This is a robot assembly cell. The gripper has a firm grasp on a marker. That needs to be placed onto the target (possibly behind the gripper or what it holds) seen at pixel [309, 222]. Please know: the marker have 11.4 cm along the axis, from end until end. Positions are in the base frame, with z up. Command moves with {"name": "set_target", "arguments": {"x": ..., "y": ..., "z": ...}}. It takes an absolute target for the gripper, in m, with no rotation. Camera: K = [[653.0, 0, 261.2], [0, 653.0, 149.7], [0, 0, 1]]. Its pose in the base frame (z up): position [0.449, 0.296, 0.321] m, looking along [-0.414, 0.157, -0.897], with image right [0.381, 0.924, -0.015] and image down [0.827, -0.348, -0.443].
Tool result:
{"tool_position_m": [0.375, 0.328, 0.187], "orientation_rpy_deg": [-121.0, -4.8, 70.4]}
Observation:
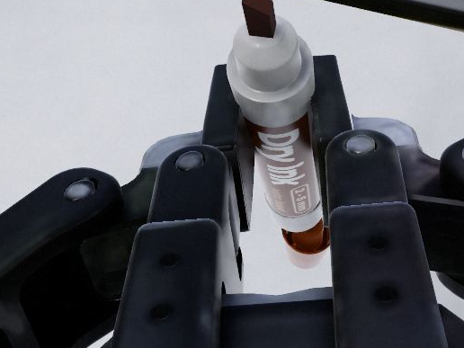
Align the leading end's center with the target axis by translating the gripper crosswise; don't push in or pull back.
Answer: {"name": "set_target", "arguments": {"x": 0.381, "y": 0.330, "z": 0.187}}
